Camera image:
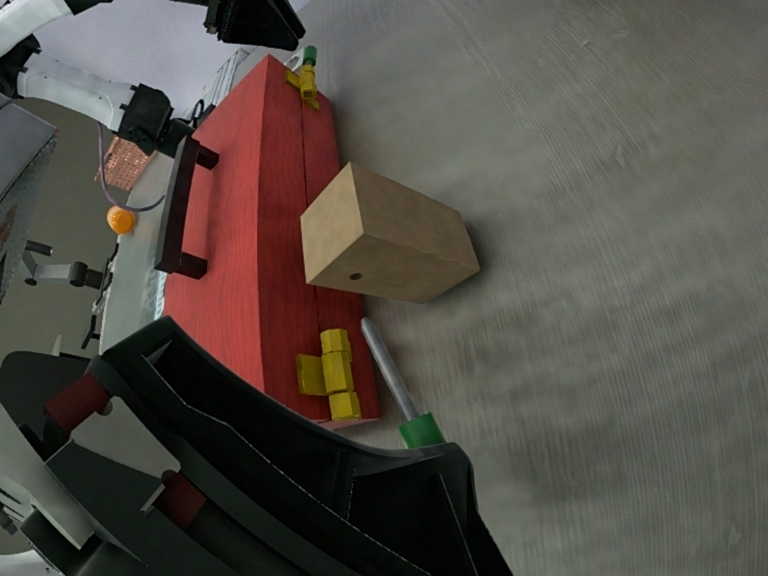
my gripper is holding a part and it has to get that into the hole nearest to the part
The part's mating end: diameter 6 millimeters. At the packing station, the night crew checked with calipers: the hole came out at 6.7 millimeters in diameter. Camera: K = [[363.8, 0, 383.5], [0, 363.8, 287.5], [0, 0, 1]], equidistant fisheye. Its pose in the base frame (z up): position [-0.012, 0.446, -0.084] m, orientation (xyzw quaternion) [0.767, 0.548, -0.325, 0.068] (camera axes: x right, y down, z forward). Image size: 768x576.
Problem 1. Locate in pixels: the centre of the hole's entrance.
(356, 276)
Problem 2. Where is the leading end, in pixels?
(363, 318)
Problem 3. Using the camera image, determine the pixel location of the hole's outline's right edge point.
(363, 275)
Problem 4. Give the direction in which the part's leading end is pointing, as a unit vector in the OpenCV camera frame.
[-0.42, -0.81, 0.41]
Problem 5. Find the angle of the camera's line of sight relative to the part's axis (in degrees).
68 deg
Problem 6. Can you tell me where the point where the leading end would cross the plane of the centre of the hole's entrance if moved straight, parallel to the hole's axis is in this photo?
(355, 272)
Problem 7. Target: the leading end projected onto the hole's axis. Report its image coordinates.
(364, 322)
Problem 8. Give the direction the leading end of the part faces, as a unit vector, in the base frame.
[-0.97, -0.22, 0.12]
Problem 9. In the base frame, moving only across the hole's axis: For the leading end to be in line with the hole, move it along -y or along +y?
-y
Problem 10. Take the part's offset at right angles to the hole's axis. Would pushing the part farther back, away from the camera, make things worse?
No
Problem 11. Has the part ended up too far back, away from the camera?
No
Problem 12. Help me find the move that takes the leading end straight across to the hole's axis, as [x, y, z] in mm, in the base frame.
[0.0, -2.6, -3.5]
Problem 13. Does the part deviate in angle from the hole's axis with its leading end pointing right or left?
left
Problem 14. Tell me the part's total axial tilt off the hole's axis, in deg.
14 deg
